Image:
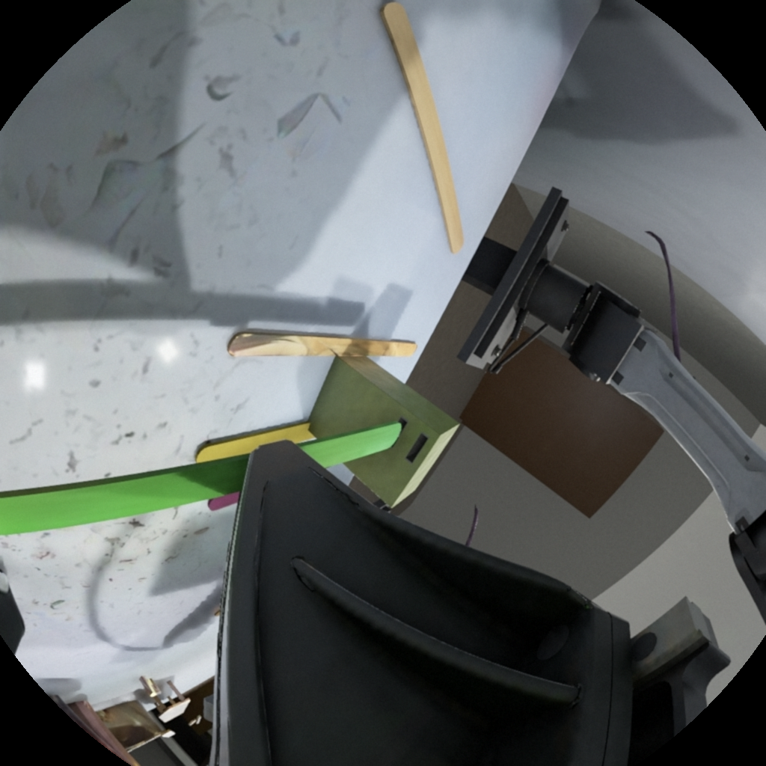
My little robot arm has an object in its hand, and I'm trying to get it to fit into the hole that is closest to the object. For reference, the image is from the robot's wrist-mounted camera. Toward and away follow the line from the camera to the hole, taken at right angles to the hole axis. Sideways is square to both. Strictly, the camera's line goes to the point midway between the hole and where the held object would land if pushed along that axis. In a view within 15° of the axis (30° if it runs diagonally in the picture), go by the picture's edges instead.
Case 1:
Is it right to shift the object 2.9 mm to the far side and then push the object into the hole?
No. Swing the object's tail end 4° toward the bottom of the picture, pivoting on its leading end. Twist it 7° clockwise, as seen from its tail end. Then make that move, and push it straight in.
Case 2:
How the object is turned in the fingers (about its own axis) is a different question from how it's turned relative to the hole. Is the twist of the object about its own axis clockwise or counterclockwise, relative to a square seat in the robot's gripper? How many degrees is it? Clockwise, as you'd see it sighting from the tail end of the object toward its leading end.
9° counterclockwise
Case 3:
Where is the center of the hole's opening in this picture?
[396, 432]
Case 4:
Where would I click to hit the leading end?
[397, 433]
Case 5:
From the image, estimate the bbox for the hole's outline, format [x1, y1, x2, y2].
[386, 417, 407, 447]
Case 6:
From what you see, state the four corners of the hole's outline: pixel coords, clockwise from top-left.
[400, 417], [407, 422], [392, 447], [386, 442]
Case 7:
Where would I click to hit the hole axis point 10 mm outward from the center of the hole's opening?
[384, 437]
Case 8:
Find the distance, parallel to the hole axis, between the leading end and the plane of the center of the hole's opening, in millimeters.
4.5 mm
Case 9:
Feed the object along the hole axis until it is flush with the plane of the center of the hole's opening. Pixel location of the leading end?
[402, 430]
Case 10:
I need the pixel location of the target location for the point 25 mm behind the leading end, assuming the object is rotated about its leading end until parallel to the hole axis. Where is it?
[361, 447]
